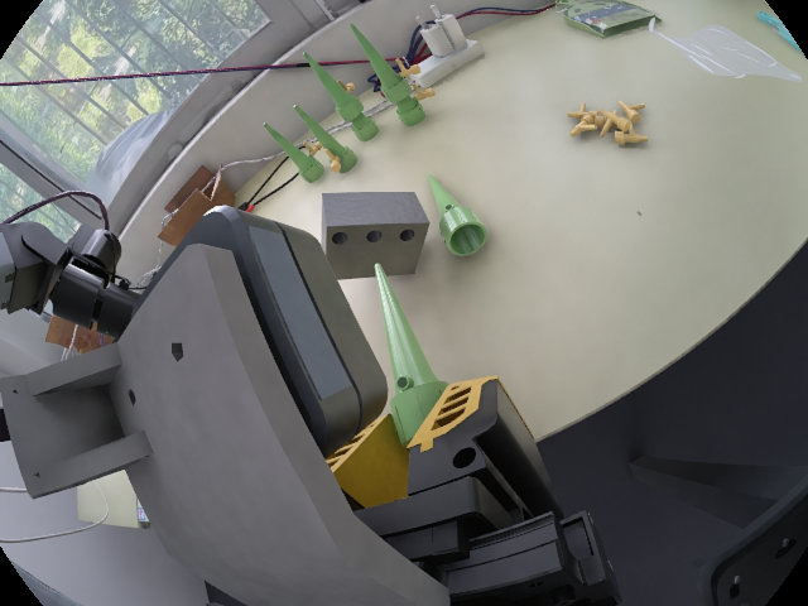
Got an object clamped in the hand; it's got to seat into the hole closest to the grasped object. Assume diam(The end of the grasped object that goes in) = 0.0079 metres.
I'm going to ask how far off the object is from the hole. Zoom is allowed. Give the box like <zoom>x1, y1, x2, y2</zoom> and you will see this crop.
<zoom>310, 190, 440, 320</zoom>
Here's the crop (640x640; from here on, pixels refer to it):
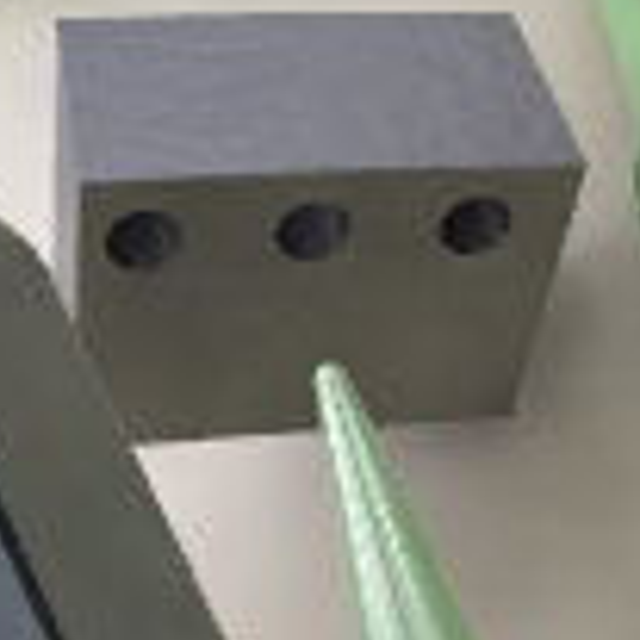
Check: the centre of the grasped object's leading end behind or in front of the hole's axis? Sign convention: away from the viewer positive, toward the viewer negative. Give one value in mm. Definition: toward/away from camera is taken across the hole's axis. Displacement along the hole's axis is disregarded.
-2
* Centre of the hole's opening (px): (313, 232)
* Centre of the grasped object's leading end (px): (327, 368)
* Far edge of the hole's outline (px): (320, 259)
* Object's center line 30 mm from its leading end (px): (389, 563)
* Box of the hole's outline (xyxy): [274, 202, 351, 261]
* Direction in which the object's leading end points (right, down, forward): [-0.28, -0.79, 0.55]
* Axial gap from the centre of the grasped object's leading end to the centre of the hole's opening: 26 mm
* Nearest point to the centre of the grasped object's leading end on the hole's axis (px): (354, 369)
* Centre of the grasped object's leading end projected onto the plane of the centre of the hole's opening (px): (288, 230)
